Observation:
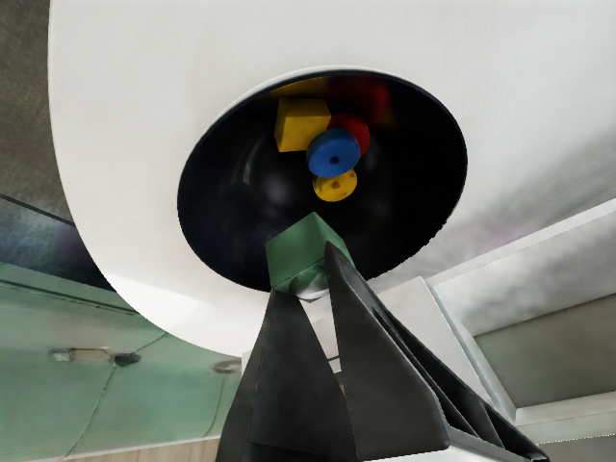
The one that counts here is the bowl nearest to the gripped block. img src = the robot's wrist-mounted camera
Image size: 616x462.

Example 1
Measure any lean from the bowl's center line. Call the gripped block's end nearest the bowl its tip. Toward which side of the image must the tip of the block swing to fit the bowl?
Right

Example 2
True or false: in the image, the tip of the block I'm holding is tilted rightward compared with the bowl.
False

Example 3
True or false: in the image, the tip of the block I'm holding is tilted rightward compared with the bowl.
False

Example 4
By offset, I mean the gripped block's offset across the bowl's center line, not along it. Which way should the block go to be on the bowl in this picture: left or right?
right

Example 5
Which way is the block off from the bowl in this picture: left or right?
left

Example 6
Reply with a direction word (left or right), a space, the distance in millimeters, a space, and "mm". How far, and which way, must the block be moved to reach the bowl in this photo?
right 15.0 mm

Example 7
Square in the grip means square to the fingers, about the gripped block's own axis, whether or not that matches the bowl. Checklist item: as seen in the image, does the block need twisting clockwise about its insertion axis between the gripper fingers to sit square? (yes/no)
No

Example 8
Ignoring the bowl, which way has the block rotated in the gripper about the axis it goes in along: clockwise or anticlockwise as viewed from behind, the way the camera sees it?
clockwise
